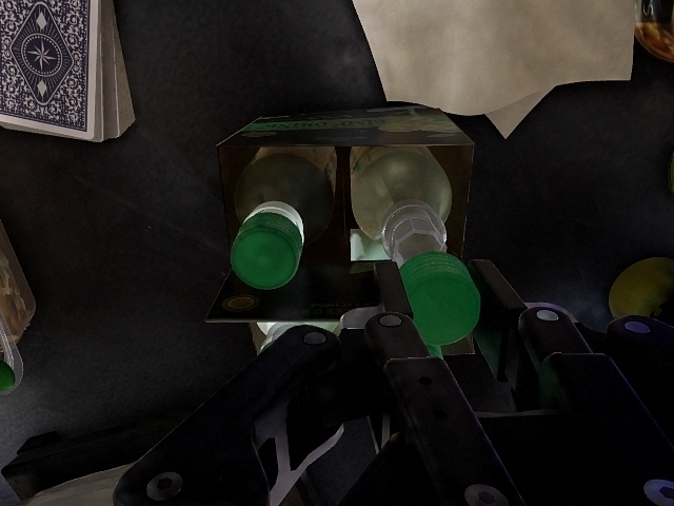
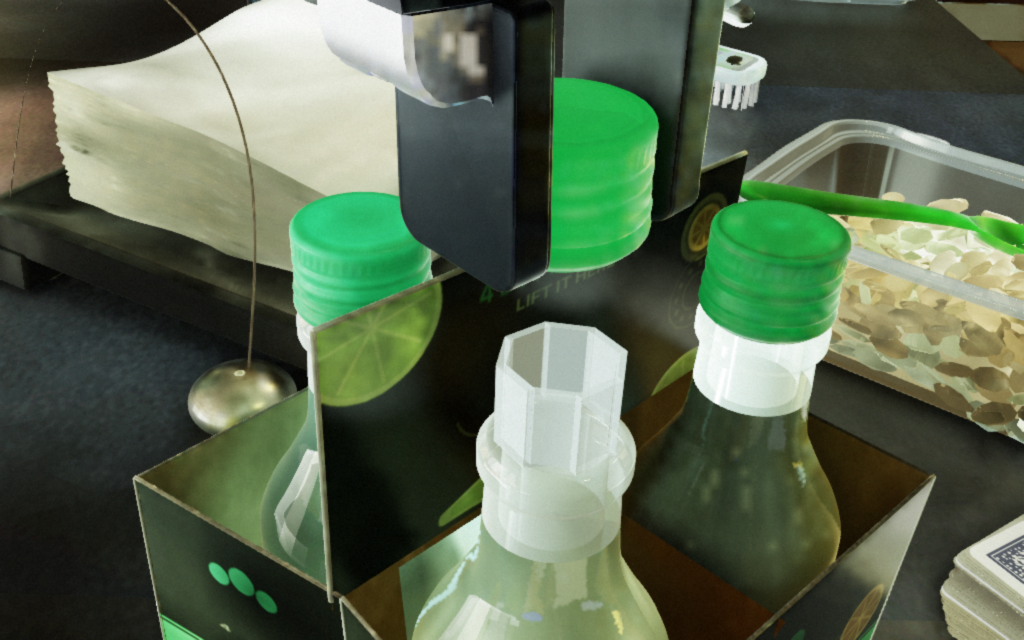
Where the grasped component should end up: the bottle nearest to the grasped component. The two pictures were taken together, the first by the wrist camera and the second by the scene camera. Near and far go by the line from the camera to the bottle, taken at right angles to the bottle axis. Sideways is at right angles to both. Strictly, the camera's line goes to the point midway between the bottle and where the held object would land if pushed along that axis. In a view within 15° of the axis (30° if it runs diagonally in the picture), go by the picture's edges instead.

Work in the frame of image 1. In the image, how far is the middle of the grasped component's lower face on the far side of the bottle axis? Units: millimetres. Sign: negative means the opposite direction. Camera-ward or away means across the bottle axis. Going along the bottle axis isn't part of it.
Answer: 2.1

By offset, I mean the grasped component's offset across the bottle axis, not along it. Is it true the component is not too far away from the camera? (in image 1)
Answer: No

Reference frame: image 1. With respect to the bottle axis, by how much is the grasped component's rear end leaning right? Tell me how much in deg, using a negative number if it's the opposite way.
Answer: 1

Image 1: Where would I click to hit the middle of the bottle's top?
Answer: [419, 254]

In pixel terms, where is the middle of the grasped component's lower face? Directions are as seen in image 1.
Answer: [430, 285]

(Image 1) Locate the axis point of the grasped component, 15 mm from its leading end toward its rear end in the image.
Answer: [439, 306]

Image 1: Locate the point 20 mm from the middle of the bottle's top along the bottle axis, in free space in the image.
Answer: [427, 278]

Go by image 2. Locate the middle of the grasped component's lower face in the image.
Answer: [556, 230]

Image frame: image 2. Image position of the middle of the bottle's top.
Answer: [562, 358]

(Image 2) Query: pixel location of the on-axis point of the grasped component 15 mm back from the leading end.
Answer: [561, 130]

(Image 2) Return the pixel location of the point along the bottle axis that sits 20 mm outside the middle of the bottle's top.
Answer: [571, 239]

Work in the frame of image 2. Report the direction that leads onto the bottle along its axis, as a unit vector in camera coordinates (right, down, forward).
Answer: [-0.03, 0.84, 0.54]

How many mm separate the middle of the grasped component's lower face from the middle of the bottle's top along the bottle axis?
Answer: 20.9 mm

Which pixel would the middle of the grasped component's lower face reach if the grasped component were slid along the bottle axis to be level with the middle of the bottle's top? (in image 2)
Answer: [549, 354]

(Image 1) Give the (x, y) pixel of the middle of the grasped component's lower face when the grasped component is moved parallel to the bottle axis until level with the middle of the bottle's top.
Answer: [421, 259]

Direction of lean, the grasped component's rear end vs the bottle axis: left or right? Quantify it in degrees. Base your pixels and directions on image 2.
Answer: Left, 1°
